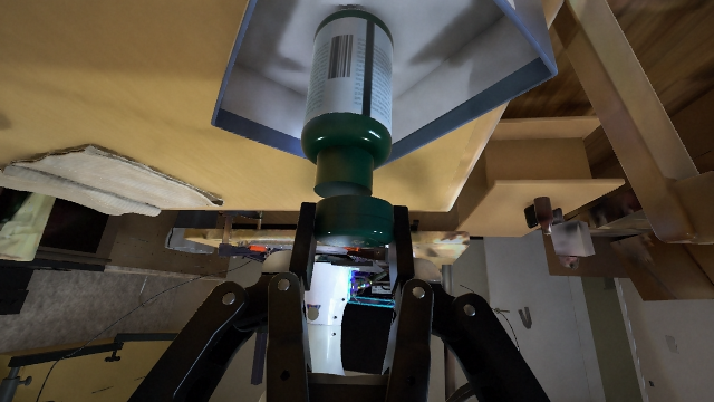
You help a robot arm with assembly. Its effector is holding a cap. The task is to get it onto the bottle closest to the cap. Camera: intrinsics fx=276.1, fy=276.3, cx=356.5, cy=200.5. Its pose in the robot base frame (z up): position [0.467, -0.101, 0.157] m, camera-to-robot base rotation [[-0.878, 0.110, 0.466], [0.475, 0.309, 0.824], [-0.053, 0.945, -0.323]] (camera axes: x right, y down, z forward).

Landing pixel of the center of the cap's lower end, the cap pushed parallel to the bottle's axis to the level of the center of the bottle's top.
x=355, y=191

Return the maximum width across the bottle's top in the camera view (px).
59

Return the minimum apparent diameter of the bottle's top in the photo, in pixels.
21

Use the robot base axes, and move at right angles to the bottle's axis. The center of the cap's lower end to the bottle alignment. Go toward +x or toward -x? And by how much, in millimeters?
7.3 mm +x

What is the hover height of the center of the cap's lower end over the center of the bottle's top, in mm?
8.6

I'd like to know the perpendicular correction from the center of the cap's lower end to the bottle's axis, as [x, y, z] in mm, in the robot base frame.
[7.3, -0.8, 0.0]

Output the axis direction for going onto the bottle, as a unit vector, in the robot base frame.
[0.00, 0.00, -1.00]

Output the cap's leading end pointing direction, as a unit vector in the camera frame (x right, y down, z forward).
[0.03, -0.95, 0.31]

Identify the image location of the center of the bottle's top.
x=343, y=192

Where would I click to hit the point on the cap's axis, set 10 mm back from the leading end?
x=354, y=226

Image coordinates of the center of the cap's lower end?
x=354, y=206
